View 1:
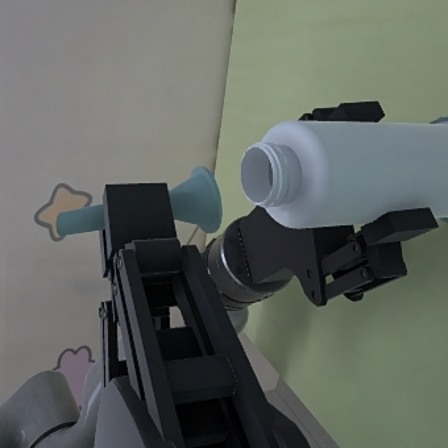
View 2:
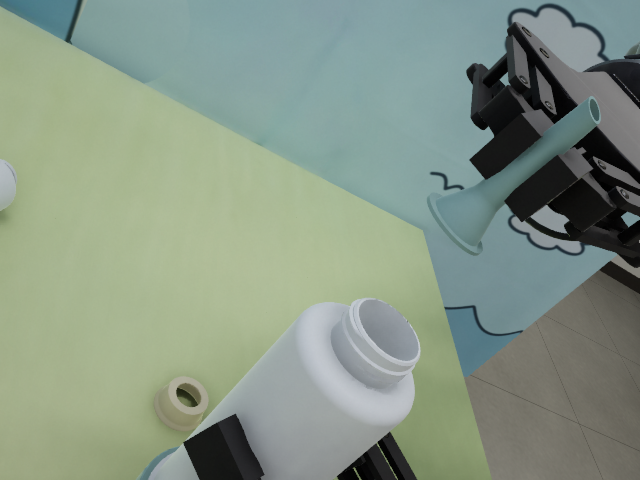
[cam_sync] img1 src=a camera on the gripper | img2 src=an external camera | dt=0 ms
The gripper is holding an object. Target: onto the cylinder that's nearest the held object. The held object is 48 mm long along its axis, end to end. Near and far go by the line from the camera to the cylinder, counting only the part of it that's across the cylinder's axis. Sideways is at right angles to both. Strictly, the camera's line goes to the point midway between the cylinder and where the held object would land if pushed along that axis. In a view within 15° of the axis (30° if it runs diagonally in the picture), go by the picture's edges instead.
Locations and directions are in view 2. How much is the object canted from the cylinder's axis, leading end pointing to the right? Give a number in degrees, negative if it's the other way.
-6
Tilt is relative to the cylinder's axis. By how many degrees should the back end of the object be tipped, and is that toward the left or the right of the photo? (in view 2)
6°, toward the left.
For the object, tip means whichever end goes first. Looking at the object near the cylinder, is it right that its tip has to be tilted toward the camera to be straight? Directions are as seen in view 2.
No
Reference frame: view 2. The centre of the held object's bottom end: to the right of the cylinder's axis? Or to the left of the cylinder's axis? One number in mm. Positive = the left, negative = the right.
+7.8
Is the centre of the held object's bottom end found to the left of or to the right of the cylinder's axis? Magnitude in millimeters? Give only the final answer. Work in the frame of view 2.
left, 7.8 mm
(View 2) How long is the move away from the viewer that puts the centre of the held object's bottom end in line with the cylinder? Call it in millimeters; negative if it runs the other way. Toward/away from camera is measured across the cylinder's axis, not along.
-15.3
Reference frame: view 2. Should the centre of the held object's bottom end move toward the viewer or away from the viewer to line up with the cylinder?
toward
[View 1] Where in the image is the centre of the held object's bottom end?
(205, 199)
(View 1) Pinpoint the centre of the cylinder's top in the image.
(255, 174)
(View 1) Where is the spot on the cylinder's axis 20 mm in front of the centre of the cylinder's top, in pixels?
(209, 175)
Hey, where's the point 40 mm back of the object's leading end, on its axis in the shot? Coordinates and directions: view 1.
(82, 220)
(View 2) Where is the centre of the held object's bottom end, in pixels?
(453, 224)
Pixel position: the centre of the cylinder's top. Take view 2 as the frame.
(389, 329)
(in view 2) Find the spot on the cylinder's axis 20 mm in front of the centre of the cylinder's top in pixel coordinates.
(435, 284)
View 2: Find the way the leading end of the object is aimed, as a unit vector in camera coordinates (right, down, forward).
[-0.66, 0.60, 0.44]
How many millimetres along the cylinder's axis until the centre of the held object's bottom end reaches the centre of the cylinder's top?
29.7 mm
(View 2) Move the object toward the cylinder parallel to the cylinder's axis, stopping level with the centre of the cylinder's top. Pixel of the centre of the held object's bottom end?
(389, 291)
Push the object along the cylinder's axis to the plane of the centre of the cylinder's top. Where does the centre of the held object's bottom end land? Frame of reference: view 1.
(282, 196)
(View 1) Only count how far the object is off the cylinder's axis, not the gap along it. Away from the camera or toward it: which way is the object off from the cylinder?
toward
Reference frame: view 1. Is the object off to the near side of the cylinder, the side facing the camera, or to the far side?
near
